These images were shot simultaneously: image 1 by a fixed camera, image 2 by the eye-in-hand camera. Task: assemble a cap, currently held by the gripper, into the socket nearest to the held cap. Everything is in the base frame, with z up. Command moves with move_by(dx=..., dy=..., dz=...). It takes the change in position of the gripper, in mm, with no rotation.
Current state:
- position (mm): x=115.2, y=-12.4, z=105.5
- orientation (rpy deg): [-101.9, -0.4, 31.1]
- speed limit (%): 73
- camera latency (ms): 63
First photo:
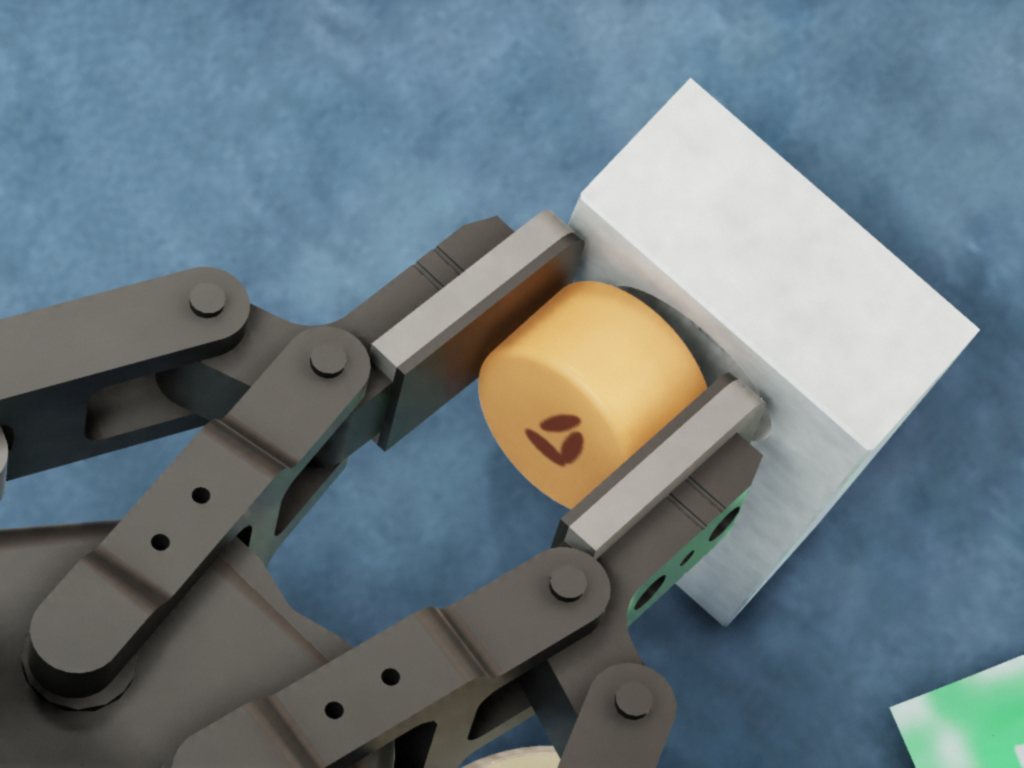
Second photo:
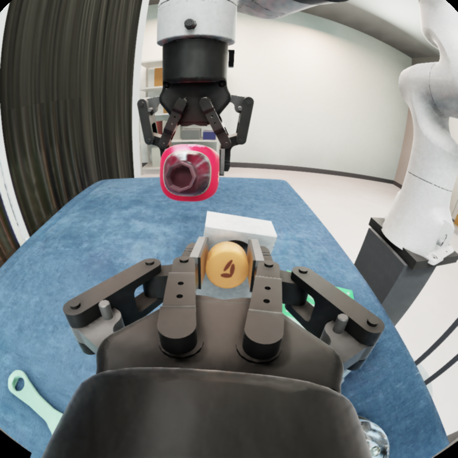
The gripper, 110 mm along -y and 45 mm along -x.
move_by(dx=-45.0, dy=-110.0, dz=0.0)
